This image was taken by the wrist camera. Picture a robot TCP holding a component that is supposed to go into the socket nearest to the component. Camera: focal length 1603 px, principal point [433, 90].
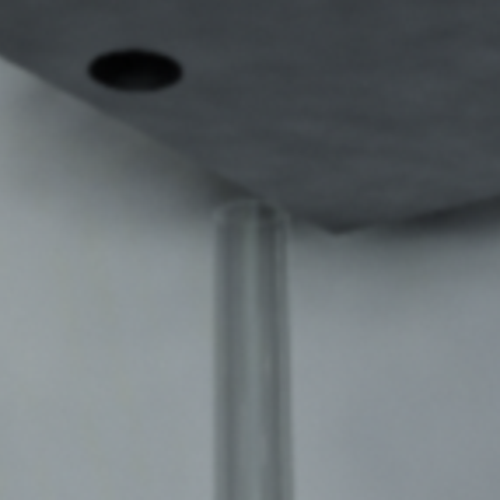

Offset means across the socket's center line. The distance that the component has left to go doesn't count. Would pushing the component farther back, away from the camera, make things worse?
Yes
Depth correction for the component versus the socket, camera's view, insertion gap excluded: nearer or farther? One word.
nearer
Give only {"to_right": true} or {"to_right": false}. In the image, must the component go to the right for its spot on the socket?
{"to_right": false}
